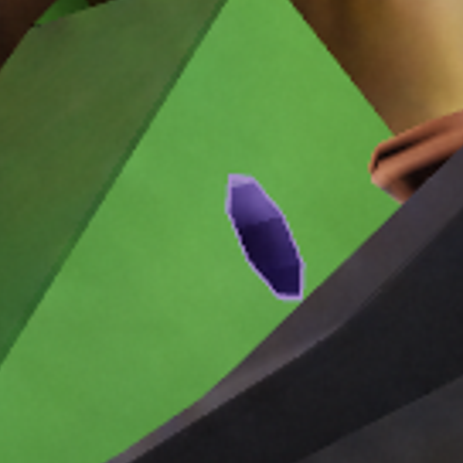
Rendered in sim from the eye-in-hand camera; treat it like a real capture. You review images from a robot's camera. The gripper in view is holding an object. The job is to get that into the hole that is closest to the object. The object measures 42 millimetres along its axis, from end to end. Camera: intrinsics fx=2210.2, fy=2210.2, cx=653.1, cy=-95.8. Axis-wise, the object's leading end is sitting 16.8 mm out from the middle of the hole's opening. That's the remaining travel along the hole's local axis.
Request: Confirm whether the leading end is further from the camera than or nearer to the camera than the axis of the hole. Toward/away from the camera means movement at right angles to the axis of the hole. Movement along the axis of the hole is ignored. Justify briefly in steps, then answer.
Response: Leading end at (389, 205), hole at (265, 237)
Gap along the axis ≈ 16.8 mm
Pushed straight in, it lands at (184, 257)
Its miss has a component of 83.4 px nearer to the camera
Scale that way ≈ 10.57 px/mm
Offset = 83.4 / 10.57 = 7.9 mm
Final answer: nearer
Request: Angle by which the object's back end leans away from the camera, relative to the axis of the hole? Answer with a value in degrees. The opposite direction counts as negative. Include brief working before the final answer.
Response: If it were straight, the object would be seen about 52° from end-on
It's seen about 52° from end-on
Its back end leans 52 - 52 = 0°
Final answer: 0
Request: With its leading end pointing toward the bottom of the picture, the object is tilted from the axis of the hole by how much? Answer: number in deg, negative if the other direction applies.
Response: 5
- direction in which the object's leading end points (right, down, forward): [-0.80, 0.35, 0.49]
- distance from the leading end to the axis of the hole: 7.9 mm
